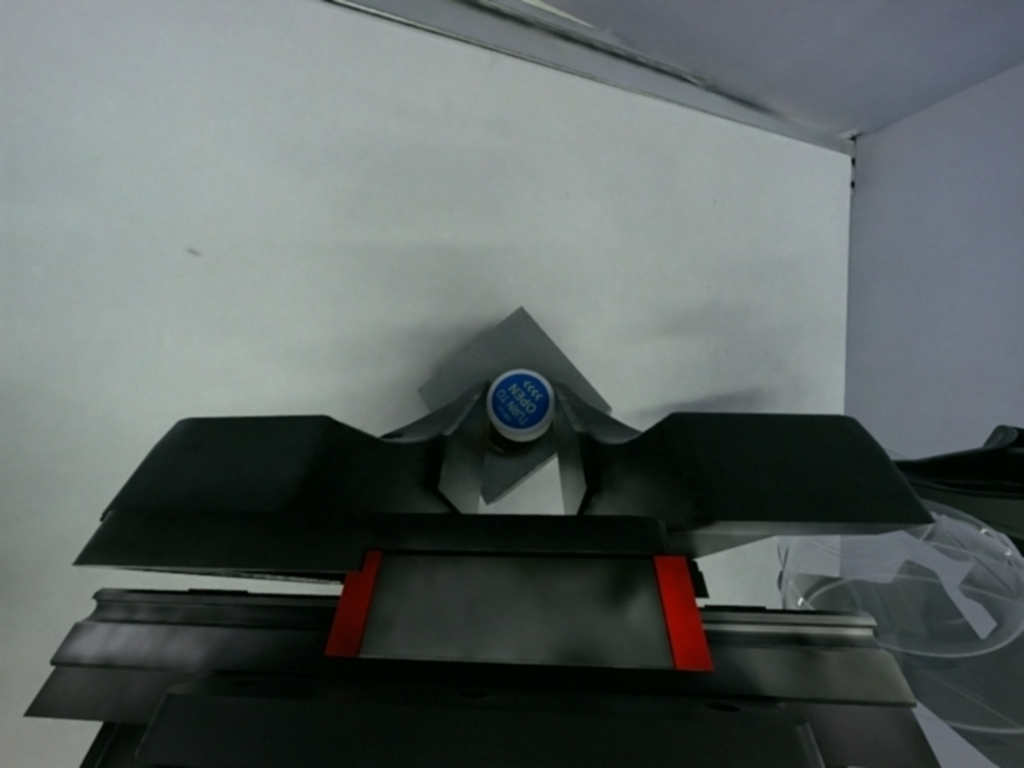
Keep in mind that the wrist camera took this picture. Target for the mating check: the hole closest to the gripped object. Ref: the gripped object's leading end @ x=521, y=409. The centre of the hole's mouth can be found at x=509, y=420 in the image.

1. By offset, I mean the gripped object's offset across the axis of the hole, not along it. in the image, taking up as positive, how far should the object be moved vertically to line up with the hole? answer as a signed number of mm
-2.0 mm

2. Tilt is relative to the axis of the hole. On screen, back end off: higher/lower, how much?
Higher, 4°

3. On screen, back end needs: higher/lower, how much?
Lower, 4°
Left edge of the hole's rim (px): x=479, y=421
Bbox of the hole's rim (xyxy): [480, 390, 539, 451]
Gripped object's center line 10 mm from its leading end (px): x=521, y=404
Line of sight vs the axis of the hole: 17°
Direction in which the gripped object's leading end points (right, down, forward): [0.07, 0.33, 0.94]
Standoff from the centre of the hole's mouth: 18.6 mm
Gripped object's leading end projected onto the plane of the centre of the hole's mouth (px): x=529, y=415
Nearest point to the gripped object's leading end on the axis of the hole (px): x=498, y=414
